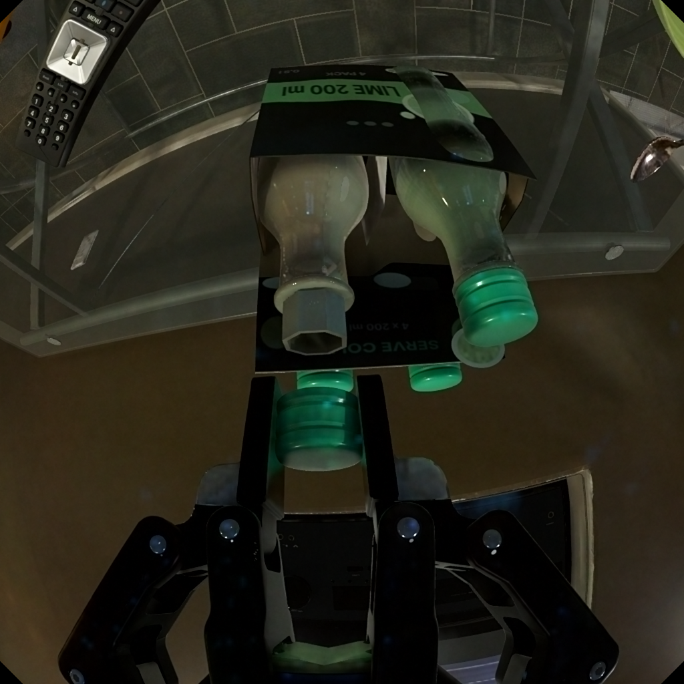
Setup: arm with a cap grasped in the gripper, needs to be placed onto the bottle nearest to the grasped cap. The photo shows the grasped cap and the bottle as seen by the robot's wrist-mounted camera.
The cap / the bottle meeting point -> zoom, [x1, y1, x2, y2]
[210, 280, 440, 510]
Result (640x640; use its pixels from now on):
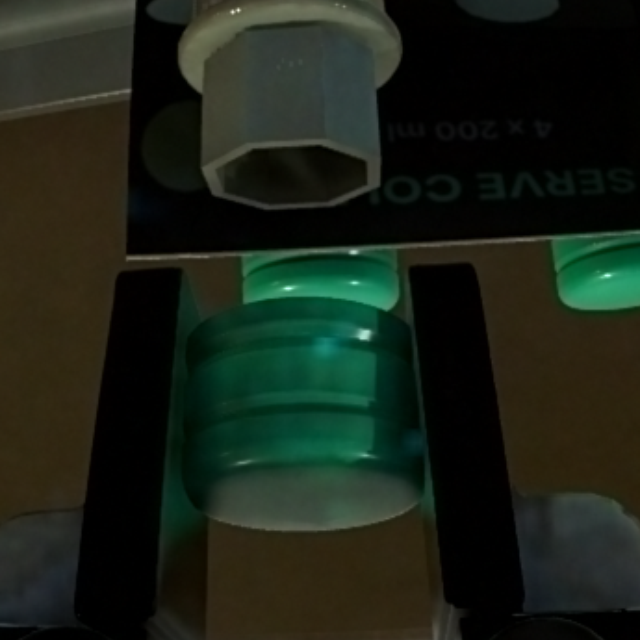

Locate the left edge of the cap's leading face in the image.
(184, 352)

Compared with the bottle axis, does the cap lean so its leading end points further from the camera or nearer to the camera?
further

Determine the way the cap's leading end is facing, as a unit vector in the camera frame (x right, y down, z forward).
[-0.04, -0.79, 0.62]

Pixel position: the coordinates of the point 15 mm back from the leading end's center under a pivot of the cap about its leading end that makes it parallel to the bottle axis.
(309, 490)

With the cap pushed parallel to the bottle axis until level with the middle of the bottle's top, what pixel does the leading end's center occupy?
(295, 190)

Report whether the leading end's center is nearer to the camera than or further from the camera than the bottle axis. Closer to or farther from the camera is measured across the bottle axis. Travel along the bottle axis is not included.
further

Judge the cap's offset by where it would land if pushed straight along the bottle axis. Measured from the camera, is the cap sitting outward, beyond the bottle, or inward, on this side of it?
Outward

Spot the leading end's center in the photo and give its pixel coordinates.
(302, 352)

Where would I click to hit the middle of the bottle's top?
(293, 177)

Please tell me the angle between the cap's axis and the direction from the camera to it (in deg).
63°

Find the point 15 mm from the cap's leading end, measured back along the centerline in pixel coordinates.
(303, 483)

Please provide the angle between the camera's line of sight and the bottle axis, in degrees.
67°

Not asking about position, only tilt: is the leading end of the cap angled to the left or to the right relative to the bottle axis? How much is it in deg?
right, 2°

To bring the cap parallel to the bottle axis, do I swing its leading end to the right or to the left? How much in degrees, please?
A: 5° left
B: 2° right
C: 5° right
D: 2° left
D
